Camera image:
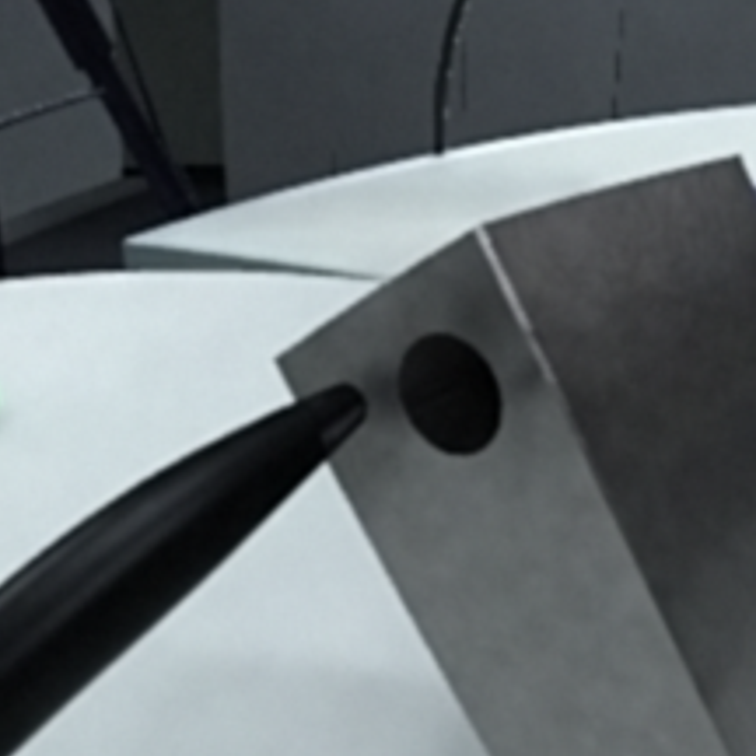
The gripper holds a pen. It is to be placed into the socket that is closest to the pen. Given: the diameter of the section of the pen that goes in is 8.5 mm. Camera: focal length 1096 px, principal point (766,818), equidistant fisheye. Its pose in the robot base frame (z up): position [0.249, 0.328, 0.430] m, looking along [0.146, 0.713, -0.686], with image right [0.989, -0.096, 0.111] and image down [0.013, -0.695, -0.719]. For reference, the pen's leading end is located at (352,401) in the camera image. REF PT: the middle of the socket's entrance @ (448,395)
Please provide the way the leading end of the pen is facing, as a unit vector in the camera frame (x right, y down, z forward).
[0.42, -0.67, 0.61]

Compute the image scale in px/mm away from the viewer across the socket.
10.1

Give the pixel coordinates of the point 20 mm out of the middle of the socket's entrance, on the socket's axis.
(246,511)

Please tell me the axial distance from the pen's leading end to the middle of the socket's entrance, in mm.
1

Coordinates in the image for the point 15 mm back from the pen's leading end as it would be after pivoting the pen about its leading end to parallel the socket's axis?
(205,482)

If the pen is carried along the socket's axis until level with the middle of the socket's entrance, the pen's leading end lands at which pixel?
(365,395)

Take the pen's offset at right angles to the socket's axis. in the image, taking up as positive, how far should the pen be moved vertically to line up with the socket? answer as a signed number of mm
-3 mm

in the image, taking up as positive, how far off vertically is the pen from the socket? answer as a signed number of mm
+3 mm

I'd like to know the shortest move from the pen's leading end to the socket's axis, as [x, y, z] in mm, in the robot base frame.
[7.2, -4.1, 1.5]

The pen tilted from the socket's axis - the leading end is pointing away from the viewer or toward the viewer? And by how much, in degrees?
3 deg toward

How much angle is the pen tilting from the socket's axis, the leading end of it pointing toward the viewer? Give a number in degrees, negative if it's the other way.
+3

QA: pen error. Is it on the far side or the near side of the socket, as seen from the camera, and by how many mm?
Far side, 8 mm

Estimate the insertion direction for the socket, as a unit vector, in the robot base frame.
[0.49, 0.87, 0.00]

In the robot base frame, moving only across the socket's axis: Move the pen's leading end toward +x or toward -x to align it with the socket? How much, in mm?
7 mm +x

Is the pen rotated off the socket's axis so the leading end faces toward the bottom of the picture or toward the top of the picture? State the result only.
up

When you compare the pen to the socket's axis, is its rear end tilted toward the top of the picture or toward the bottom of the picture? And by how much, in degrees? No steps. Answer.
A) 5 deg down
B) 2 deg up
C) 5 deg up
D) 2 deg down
A
